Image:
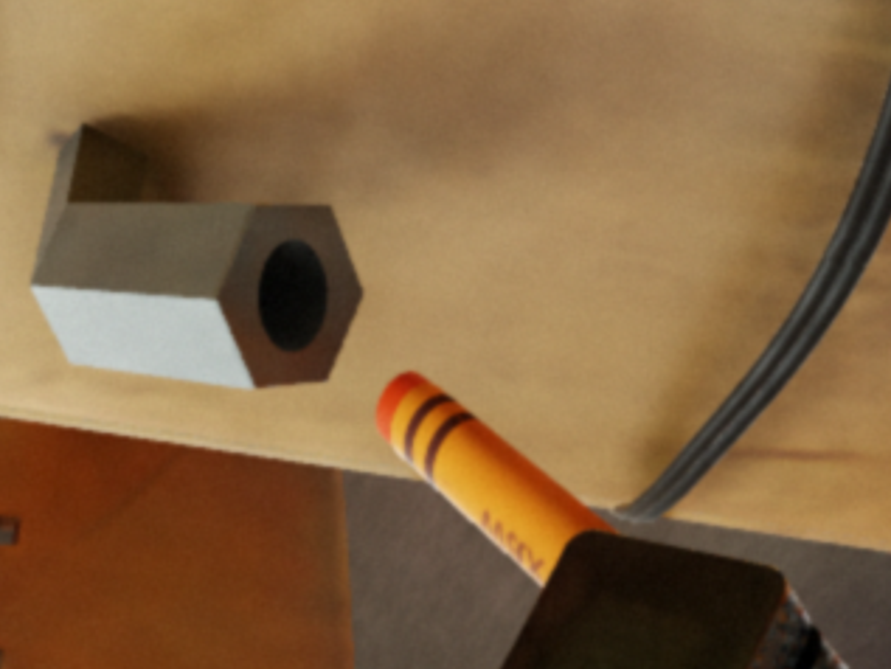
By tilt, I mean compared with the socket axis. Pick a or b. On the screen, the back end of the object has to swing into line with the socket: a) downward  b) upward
b
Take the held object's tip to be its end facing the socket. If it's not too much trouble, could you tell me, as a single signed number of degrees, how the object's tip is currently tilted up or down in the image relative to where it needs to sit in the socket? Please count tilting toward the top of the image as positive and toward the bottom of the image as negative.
+20°
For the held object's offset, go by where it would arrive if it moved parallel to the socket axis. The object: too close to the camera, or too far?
Too far
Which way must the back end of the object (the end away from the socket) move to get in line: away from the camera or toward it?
Away from the camera
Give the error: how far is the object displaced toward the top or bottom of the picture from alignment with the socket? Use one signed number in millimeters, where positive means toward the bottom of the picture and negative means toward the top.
+10.5 mm
